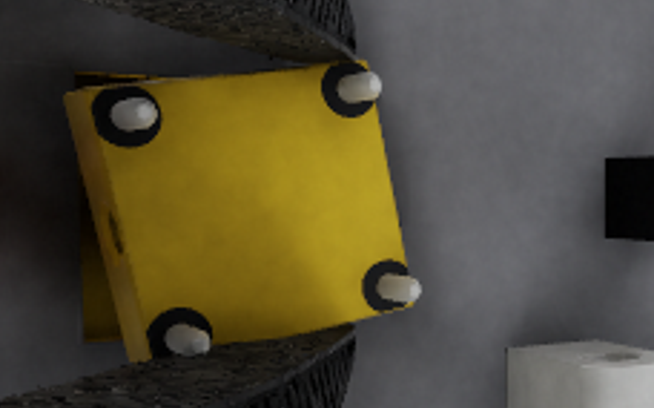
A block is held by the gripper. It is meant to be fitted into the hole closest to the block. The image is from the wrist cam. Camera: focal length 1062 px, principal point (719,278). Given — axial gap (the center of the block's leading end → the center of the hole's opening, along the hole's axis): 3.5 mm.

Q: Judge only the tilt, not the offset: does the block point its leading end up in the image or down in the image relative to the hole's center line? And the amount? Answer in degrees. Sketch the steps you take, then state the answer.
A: Leading end at (234,206)
30 mm back along its center line: (290,209)
If it were straight, that would be at (288,209)
The difference has a component of 0.7 px up in the image
At about 6.18 px/mm, that's 0.7 / 6.18 = 0.1 mm
Its tail end leans asin(0.1 / 30) = 0° that way
Answer: 0°
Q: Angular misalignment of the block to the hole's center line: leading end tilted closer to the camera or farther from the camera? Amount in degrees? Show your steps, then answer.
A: If it were straight, the block would be seen about 16° from end-on
It's seen about 16° from end-on
Its tail end leans 16 - 16 = 0°
Answer: 0°
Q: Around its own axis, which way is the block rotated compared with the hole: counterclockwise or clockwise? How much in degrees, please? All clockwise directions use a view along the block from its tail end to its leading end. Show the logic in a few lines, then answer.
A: Across its leading end, its midline runs from (205,81) to (260,326)
Matched to the hole, that would run from (230,81) to (237,330)
So it's rolled about 11° counterclockwise
Answer: 11° counterclockwise
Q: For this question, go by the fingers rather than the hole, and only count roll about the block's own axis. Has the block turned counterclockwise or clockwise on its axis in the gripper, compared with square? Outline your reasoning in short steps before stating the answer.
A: Across its leading end, its midline runs from (205,81) to (260,326)
Square in the fingers, that would run from (234,81) to (233,330)
So it's rolled about 12° counterclockwise
Answer: Counterclockwise
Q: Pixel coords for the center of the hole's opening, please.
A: (225,208)
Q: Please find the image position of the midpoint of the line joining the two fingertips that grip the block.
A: (341,196)
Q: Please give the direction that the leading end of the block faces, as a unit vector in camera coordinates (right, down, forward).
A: [-0.65, -0.06, 0.76]
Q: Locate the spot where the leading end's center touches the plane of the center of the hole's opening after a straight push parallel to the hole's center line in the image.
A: (228,206)
